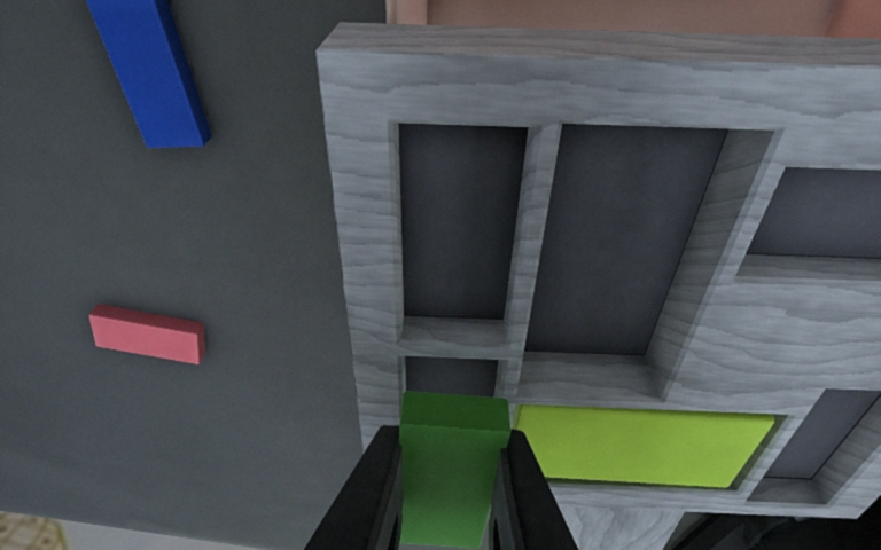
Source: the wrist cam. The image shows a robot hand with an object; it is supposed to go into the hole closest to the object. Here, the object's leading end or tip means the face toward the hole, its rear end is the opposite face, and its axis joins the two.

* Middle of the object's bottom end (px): (446, 460)
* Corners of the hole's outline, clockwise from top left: (400, 357), (506, 362), (488, 484), (403, 480)
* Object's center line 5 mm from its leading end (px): (445, 483)
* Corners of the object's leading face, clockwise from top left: (403, 388), (509, 396), (479, 516), (397, 510)
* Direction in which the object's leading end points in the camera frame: [0.03, -0.61, 0.79]
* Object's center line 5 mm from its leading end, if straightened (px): (445, 483)
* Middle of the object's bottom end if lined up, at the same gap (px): (448, 479)
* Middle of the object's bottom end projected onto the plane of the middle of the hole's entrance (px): (447, 408)
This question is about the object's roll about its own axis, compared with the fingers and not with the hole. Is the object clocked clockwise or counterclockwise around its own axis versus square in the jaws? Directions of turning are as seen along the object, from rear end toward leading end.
Clockwise
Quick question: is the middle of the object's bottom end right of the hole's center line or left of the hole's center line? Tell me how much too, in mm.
Left, 0.5 mm
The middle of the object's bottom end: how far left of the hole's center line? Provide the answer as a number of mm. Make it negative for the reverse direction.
0.5
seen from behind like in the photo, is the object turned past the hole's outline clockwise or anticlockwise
clockwise
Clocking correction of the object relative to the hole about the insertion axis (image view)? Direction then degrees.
CCW 2.9 deg
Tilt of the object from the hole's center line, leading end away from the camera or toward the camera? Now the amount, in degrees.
Toward, 0.4°
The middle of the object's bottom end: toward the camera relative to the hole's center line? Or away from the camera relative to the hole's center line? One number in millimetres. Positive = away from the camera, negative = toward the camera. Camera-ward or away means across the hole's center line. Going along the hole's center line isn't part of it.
-7.1
